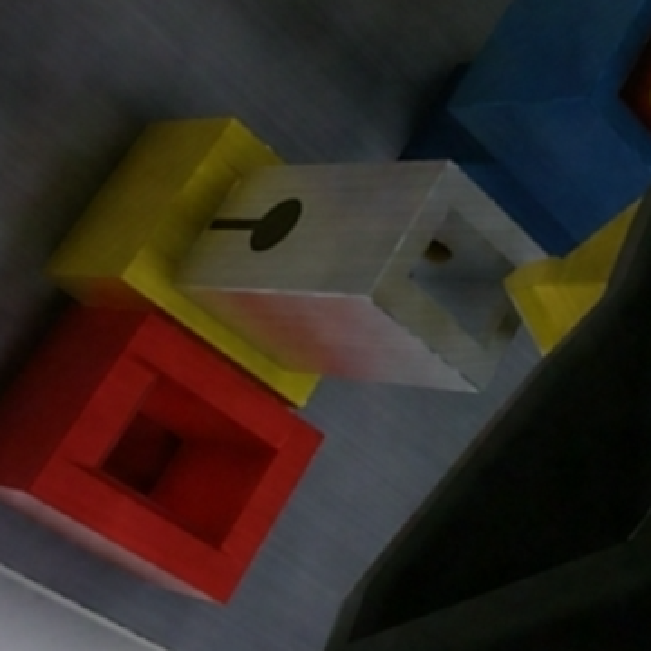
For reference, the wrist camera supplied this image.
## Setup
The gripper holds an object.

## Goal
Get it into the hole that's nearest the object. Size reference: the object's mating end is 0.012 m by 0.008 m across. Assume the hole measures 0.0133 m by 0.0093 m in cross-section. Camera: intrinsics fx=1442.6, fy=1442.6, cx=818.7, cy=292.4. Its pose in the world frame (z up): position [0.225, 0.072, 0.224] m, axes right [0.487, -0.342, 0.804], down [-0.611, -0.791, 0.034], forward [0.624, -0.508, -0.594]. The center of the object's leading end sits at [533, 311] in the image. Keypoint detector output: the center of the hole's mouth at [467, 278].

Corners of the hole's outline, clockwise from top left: [450, 210], [521, 277], [484, 344], [409, 278]
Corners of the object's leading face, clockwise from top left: [496, 283], [526, 260], [567, 337], [539, 360]
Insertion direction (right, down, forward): [-0.80, -0.03, 0.59]
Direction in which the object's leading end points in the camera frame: [-0.73, -0.01, 0.68]
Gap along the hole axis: 3 mm
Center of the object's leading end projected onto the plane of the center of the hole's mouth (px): [515, 310]
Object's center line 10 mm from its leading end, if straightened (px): [587, 314]
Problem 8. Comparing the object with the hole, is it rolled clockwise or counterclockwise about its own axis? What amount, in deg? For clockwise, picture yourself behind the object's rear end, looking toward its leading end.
21° clockwise
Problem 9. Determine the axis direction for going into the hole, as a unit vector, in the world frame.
[0.00, 0.00, -1.00]
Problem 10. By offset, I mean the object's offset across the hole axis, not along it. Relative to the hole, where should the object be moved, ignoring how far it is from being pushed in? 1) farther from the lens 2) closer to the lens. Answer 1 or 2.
2
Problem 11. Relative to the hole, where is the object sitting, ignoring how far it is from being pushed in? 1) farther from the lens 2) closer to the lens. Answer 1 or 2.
1
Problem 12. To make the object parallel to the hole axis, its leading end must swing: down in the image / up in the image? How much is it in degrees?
1° up
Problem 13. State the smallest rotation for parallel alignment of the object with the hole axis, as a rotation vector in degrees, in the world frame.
[5, 4, 0]
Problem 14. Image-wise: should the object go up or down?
Up
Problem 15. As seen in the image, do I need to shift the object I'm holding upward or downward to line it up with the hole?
upward
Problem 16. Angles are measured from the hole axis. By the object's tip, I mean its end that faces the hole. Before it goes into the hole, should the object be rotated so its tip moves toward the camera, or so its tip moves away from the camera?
It should be rotated so its tip moves toward the camera.
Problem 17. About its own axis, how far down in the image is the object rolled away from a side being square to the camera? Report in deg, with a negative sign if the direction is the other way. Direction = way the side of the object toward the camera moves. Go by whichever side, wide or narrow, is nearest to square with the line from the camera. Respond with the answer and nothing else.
36
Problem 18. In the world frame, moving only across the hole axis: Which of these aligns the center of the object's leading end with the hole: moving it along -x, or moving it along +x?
-x
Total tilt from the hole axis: 7°
